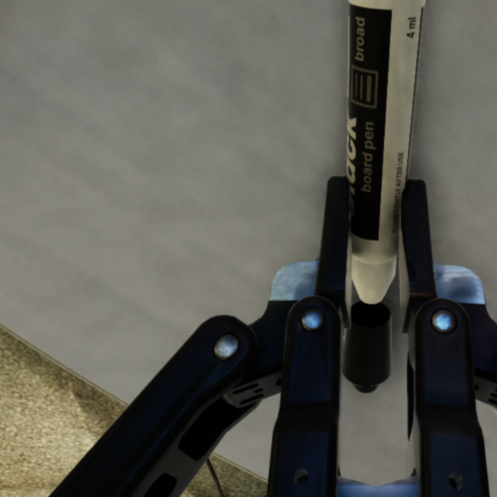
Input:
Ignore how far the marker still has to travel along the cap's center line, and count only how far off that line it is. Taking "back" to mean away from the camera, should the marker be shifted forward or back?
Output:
back
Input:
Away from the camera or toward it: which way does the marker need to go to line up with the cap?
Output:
away
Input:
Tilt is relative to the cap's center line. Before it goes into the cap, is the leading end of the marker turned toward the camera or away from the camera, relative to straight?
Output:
away
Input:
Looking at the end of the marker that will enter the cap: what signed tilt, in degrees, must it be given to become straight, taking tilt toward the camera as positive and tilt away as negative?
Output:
7°
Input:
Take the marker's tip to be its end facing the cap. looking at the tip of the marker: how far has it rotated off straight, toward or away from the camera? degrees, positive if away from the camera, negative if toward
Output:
+7°
